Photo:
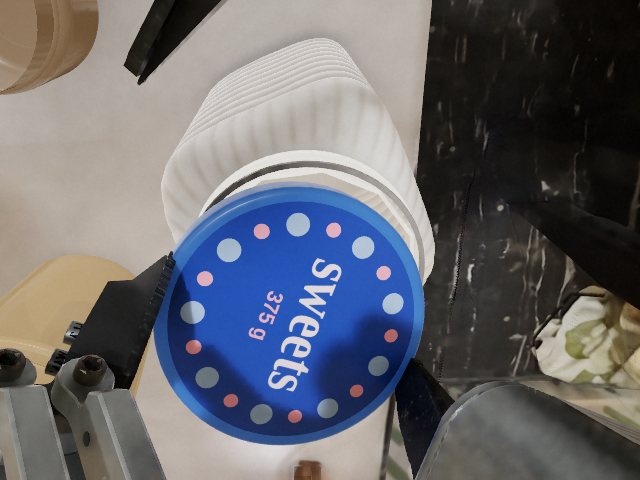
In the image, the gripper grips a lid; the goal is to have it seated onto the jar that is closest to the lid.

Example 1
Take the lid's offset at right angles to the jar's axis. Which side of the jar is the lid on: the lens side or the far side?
the far side
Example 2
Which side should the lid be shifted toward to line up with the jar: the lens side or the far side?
the lens side
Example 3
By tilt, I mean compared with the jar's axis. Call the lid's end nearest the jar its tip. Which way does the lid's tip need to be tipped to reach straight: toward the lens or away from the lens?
Toward the lens, by 13.8°.
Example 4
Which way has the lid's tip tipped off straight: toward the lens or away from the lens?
Away from the lens, by 13.8°.
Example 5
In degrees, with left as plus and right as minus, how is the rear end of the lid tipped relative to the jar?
-8.3°
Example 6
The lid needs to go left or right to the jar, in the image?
Right
